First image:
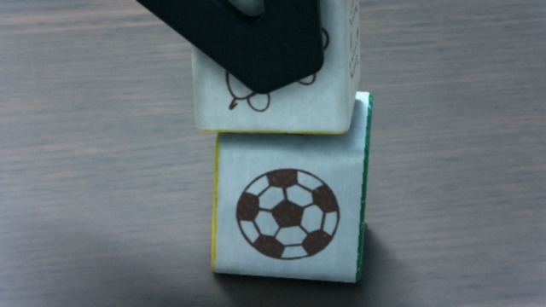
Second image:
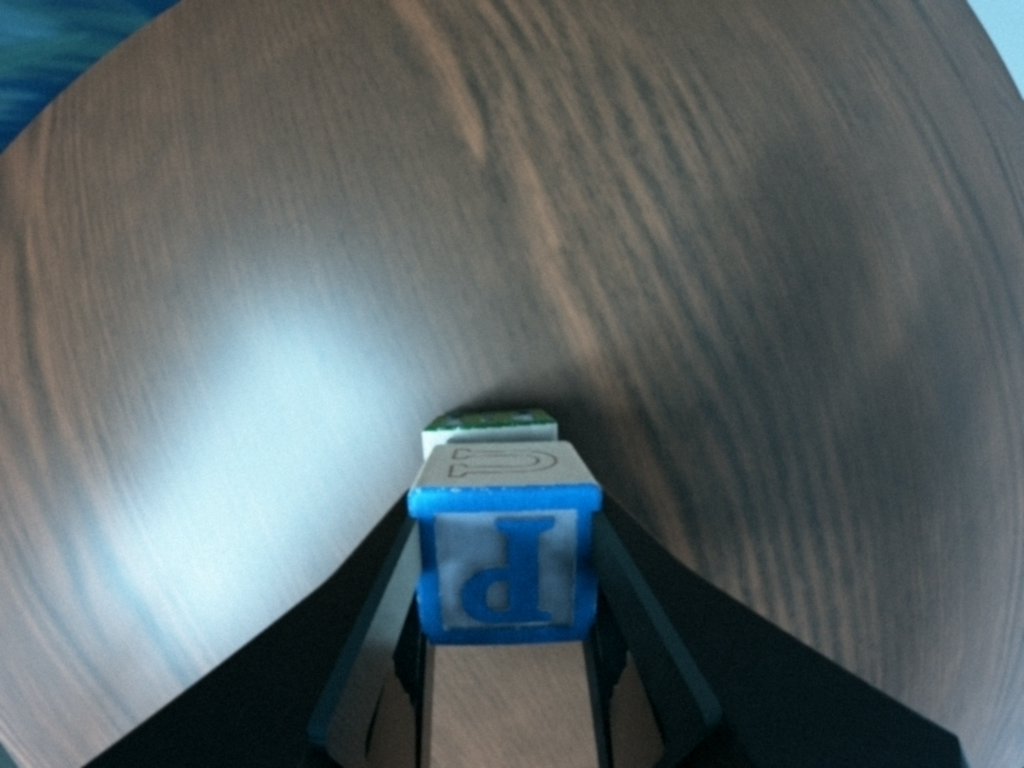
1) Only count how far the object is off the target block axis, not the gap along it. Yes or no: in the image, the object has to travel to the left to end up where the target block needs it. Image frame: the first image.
No
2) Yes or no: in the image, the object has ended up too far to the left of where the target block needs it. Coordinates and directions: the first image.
Yes
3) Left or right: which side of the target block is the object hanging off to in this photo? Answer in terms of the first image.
left
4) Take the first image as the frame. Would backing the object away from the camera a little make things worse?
No
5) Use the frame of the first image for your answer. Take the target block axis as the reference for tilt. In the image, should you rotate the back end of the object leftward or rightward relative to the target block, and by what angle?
Rightward, 4°
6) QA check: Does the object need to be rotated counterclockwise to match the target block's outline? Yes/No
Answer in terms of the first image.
Yes
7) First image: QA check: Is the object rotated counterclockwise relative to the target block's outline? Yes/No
No
